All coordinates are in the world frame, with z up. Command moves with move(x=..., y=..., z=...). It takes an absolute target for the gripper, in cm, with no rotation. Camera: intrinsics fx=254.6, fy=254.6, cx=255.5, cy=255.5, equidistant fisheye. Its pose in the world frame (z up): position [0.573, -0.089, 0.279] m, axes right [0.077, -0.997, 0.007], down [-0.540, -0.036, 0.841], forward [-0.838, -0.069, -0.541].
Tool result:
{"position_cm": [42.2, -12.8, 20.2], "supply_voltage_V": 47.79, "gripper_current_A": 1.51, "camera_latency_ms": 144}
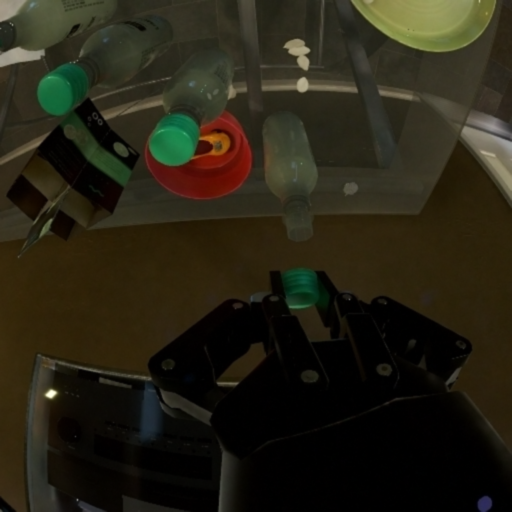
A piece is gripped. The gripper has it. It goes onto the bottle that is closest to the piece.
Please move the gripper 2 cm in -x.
move(x=40.2, y=-12.8, z=20.2)
